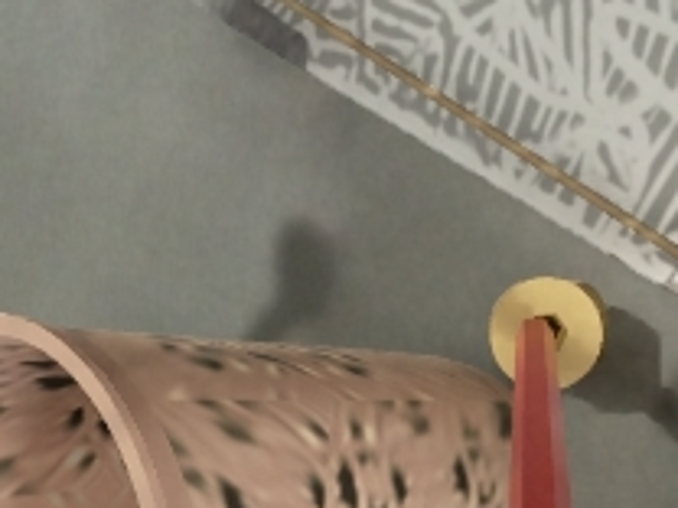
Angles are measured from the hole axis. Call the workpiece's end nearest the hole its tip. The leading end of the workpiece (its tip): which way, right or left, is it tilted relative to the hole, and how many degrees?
Right, 2°
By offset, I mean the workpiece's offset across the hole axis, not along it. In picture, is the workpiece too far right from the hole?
No
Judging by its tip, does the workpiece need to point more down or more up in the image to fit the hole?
down
